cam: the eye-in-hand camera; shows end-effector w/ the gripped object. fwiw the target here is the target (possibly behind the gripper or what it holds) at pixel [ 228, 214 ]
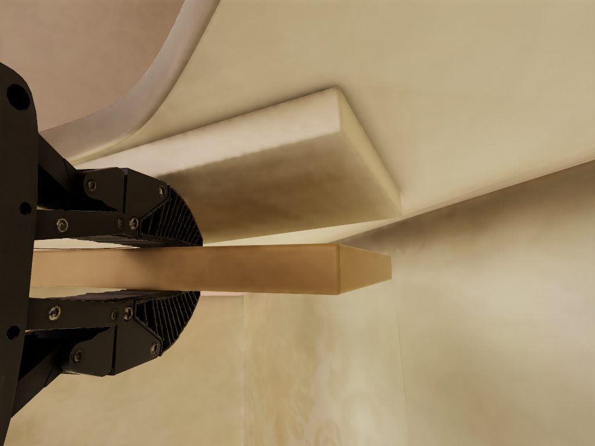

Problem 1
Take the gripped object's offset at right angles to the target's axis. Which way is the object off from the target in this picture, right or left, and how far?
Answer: Left, 8.0 mm
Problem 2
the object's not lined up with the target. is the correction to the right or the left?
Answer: to the right
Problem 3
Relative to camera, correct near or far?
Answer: Far
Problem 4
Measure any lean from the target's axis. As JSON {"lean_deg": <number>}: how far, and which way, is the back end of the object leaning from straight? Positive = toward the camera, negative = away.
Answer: {"lean_deg": -7}
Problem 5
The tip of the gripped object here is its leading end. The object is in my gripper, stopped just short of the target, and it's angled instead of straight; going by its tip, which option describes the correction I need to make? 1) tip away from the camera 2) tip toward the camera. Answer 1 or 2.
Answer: 1
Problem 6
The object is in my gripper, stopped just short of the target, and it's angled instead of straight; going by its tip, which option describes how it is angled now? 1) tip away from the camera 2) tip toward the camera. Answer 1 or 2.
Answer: 2
